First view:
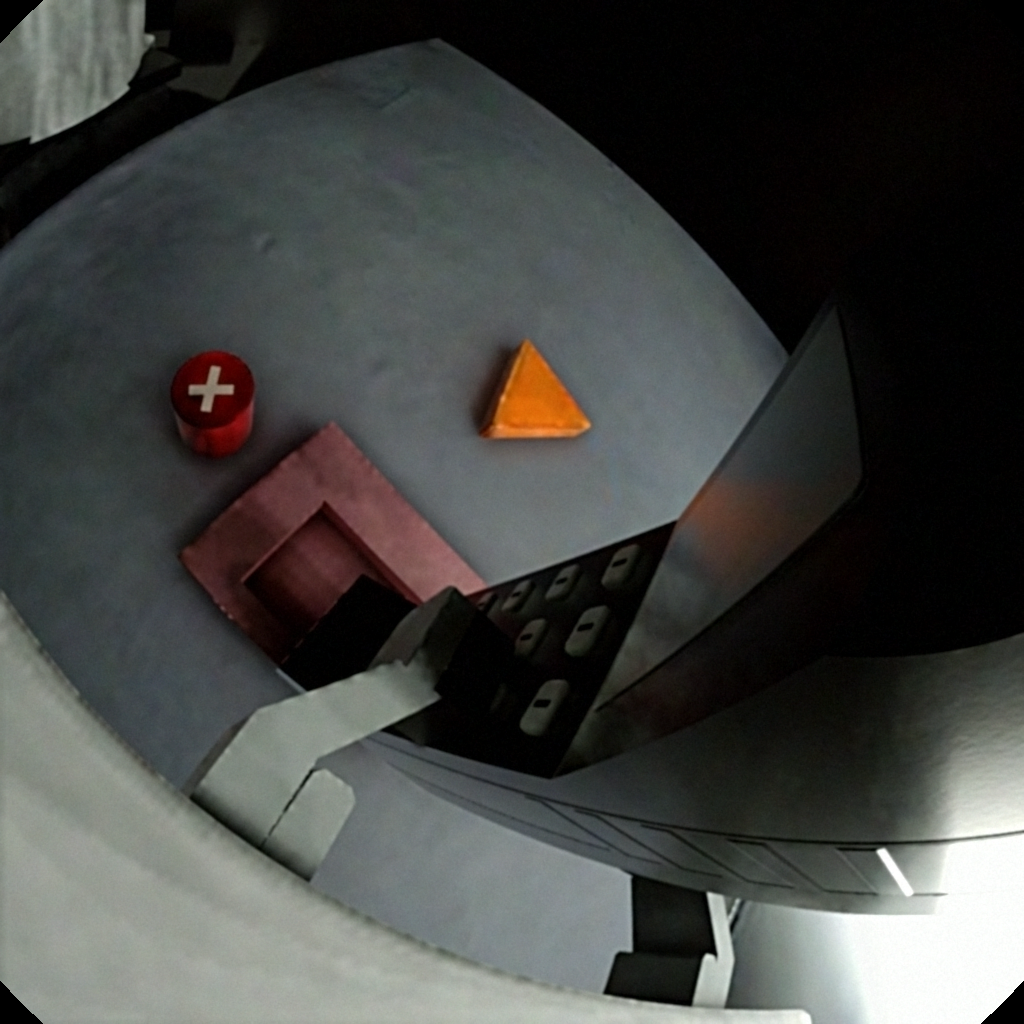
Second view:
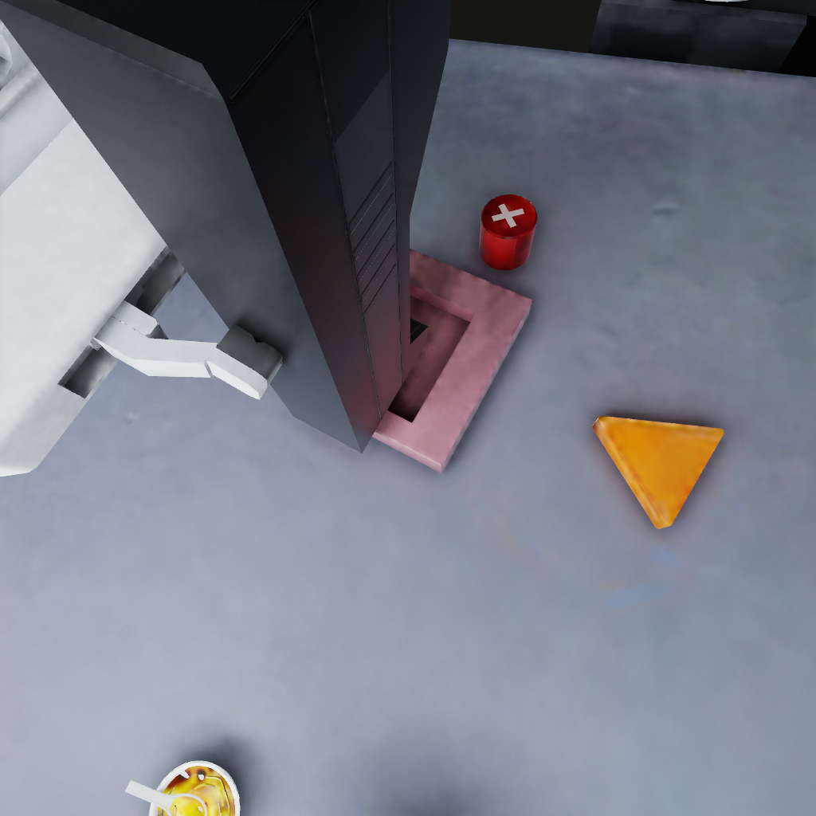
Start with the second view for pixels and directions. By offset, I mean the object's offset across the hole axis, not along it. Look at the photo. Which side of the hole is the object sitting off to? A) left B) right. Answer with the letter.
A
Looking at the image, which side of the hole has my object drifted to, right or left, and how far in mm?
Left, 29.5 mm
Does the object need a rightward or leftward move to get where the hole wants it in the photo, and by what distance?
Rightward, 29.5 mm
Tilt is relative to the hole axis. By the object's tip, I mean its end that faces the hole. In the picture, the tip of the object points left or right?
left
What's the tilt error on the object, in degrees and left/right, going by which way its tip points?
4° left
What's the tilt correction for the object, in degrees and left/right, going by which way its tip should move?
4° right
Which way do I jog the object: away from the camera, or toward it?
away
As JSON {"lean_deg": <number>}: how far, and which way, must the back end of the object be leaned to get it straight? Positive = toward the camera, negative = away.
{"lean_deg": -3}
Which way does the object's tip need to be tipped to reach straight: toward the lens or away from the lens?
Toward the lens, by 3°.
